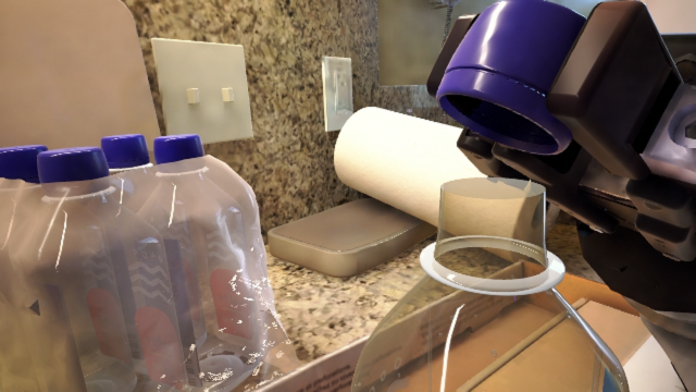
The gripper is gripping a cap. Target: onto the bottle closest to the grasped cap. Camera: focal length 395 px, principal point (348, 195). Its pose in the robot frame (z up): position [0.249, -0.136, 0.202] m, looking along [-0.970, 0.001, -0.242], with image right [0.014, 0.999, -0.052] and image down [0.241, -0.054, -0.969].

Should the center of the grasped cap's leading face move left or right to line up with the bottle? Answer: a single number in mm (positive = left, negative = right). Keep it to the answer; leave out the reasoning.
0.5
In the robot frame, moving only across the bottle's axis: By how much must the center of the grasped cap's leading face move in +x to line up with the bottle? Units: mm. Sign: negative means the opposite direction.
-2.7
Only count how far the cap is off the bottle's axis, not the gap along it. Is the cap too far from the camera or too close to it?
Too close to the camera, by 2.7 mm.
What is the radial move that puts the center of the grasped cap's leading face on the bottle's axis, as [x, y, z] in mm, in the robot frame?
[-2.7, 0.5, 0.0]
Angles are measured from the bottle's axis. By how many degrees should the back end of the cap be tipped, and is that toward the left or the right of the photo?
24°, toward the left.
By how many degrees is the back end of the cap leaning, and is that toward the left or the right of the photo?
24°, toward the right.
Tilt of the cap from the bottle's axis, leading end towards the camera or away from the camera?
towards
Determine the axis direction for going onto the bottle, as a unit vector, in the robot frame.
[0.00, 0.00, -1.00]
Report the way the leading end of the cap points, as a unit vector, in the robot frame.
[0.16, -0.50, -0.85]
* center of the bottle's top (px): (490, 186)
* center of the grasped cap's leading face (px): (495, 125)
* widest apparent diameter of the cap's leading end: 141 px
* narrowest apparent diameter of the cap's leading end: 38 px
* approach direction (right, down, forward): [0.05, 0.97, 0.24]
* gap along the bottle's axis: 14.4 mm
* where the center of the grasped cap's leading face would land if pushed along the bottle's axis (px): (493, 189)
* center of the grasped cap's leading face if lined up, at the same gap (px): (493, 124)
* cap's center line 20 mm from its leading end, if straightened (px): (499, 27)
